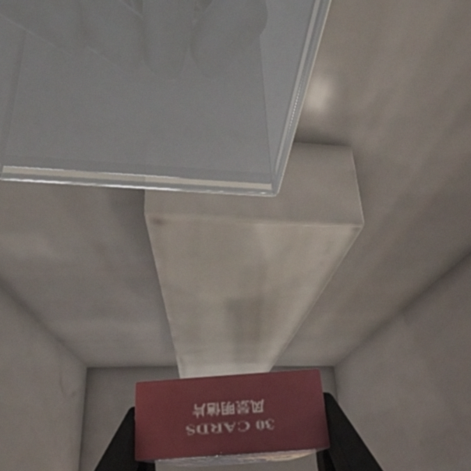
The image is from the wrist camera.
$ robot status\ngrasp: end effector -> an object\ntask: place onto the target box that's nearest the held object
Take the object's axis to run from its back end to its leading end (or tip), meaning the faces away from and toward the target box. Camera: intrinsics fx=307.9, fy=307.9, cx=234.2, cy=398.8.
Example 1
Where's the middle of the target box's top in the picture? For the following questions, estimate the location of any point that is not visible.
[231, 344]

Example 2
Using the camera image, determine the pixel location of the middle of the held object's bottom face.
[232, 404]

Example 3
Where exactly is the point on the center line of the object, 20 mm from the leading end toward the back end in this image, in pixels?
[235, 453]

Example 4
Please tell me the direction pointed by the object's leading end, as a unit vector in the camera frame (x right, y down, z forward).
[-0.06, -0.97, 0.24]

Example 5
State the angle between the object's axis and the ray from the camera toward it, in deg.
77°

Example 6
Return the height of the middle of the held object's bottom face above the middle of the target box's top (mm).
31 mm

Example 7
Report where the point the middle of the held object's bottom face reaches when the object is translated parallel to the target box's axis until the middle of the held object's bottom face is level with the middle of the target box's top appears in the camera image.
[230, 335]

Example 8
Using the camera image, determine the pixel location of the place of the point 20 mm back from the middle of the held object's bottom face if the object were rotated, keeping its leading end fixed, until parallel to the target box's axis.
[234, 453]

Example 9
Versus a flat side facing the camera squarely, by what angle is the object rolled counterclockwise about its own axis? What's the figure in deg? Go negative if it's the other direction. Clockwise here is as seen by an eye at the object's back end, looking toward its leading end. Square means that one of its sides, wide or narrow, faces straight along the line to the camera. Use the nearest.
+2

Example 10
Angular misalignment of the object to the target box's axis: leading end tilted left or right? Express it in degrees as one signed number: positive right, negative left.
-1

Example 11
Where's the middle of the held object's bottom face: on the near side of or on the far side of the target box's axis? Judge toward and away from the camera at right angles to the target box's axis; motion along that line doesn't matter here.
Near side

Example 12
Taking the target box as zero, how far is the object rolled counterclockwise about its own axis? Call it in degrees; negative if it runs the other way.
+8

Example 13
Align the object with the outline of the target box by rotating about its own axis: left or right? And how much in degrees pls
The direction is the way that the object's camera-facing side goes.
Right, 8°

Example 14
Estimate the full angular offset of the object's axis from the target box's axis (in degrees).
1°
